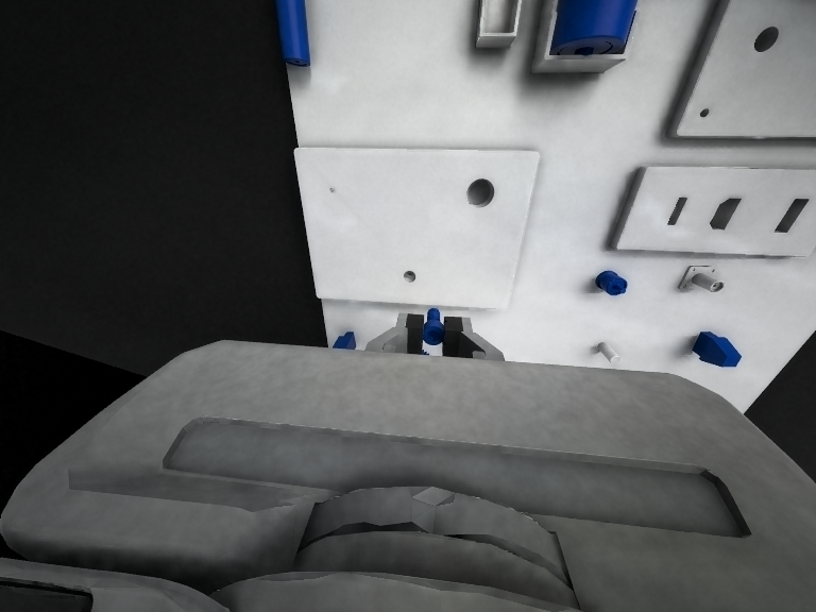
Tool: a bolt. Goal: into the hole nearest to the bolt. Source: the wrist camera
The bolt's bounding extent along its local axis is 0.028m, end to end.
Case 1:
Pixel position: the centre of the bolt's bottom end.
x=433, y=313

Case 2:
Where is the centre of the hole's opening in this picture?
x=409, y=276

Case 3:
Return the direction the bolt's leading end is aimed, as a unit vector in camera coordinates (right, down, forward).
[0.10, -0.41, 0.91]

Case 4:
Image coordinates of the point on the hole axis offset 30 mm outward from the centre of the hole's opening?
x=405, y=293

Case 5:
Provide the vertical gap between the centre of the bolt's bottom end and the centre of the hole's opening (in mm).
34

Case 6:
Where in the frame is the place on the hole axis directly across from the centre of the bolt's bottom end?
x=404, y=296

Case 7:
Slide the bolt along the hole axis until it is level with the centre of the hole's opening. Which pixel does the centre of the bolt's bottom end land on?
x=434, y=291

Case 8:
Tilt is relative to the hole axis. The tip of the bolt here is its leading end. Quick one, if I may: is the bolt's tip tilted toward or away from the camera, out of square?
Away

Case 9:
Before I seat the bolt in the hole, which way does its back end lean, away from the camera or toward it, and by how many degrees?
Toward the camera, by 3 degrees.

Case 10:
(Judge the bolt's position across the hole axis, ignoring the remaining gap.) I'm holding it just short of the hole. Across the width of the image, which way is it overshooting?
To the right.

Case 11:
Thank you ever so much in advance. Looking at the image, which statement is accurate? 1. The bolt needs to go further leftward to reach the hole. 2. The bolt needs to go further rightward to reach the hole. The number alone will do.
1

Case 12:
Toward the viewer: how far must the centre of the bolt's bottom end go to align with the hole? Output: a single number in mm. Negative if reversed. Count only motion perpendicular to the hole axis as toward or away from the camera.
9

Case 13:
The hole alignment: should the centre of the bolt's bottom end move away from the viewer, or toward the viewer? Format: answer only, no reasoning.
Toward
